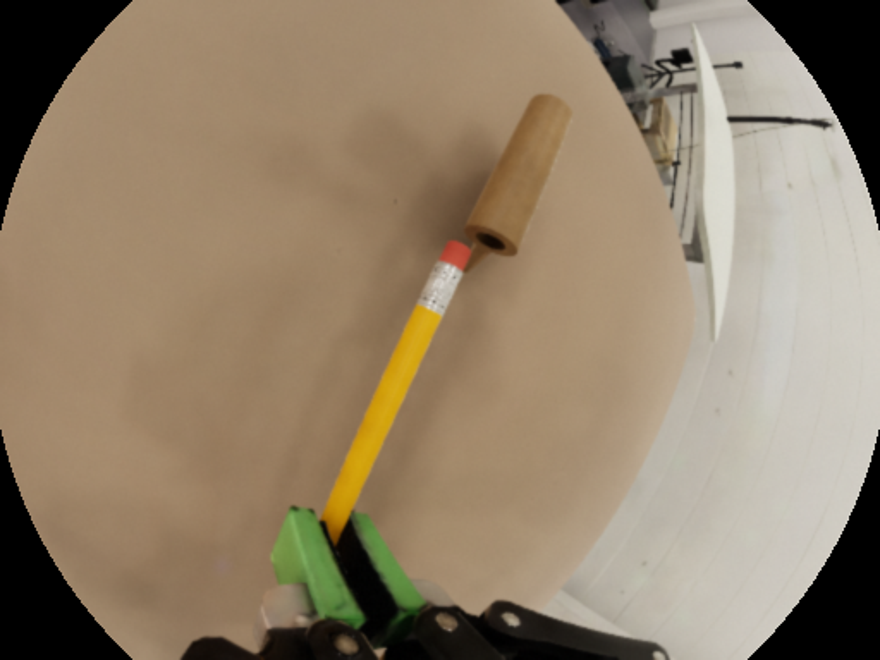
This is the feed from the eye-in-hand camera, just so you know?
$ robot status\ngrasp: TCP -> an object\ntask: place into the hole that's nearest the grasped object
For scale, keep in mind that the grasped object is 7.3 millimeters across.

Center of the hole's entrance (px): x=490, y=241
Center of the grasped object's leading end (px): x=459, y=246
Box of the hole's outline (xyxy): [475, 232, 505, 250]
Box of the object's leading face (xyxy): [448, 239, 471, 253]
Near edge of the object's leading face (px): x=461, y=242
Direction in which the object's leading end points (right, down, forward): [0.42, -0.90, 0.06]
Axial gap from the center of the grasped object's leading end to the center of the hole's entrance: 6.3 mm
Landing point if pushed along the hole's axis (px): x=469, y=226
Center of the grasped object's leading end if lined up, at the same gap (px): x=481, y=261
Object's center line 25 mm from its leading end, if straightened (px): x=417, y=334

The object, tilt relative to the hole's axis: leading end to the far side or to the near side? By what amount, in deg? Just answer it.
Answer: 0 deg

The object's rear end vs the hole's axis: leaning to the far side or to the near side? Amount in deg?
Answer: 0 deg

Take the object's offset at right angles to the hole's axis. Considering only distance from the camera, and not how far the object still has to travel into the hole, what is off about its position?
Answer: It is too close to the camera

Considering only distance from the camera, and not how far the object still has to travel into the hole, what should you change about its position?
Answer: Move it farther from the camera

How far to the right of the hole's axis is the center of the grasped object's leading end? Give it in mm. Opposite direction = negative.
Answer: -6.7

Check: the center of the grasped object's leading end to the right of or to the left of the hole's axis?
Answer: Left
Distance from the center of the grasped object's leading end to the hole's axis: 7.6 mm
